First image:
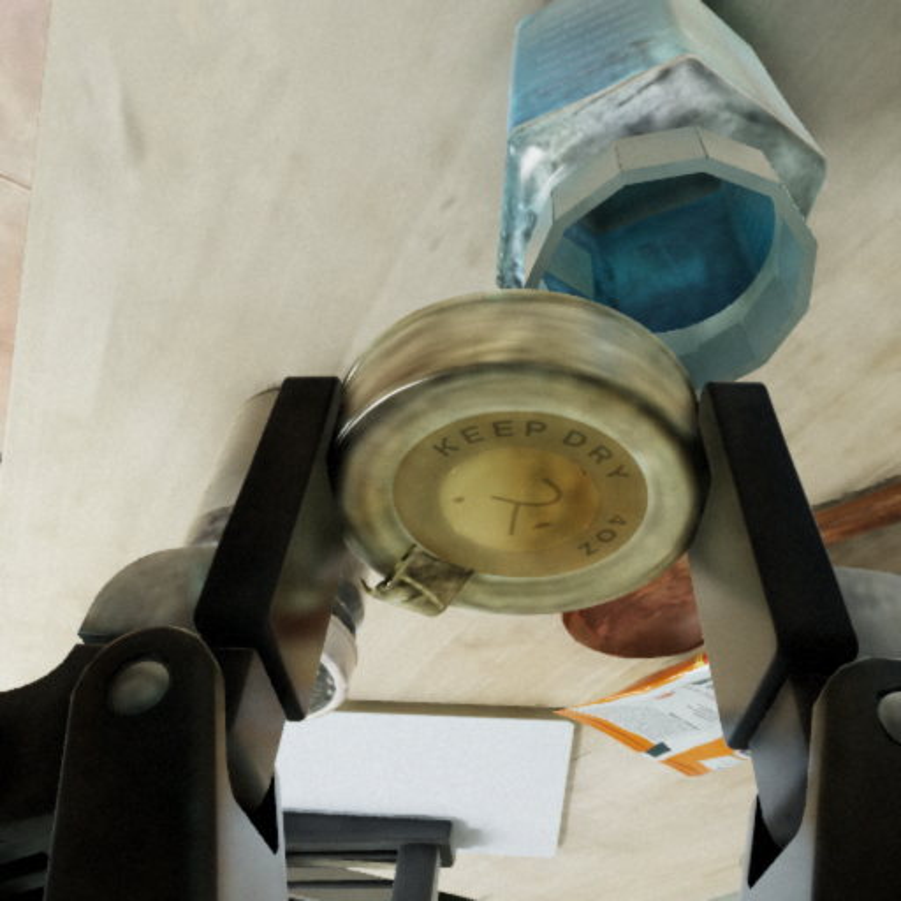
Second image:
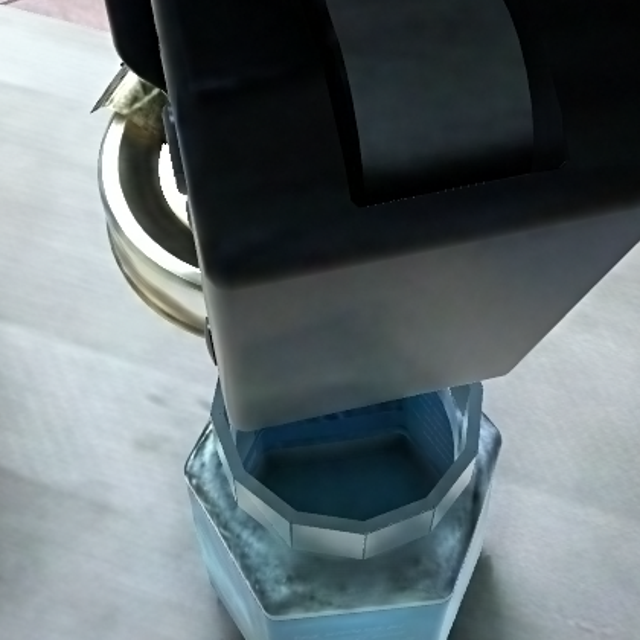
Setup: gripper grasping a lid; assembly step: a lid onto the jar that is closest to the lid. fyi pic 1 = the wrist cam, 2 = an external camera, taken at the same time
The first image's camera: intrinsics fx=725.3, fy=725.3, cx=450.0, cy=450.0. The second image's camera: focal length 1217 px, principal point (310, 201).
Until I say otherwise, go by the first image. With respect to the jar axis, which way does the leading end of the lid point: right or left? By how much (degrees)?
0 degrees
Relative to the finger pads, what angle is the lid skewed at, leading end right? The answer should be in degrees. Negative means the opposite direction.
0
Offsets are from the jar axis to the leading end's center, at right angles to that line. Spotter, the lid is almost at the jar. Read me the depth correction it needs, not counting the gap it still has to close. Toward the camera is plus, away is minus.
+3.4 mm
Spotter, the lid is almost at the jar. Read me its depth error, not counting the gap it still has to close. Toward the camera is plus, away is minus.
-3.4 mm
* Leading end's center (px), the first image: (513, 440)
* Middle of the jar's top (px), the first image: (666, 298)
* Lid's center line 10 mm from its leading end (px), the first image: (512, 495)
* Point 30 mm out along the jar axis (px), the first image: (699, 432)
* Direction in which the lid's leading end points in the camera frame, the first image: [0.07, -0.70, 0.71]
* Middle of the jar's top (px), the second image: (347, 400)
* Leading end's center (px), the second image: (270, 203)
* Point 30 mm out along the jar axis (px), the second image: (352, 304)
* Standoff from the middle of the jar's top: 24.3 mm
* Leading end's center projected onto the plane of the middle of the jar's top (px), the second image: (275, 286)
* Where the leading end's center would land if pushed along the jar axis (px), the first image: (515, 337)
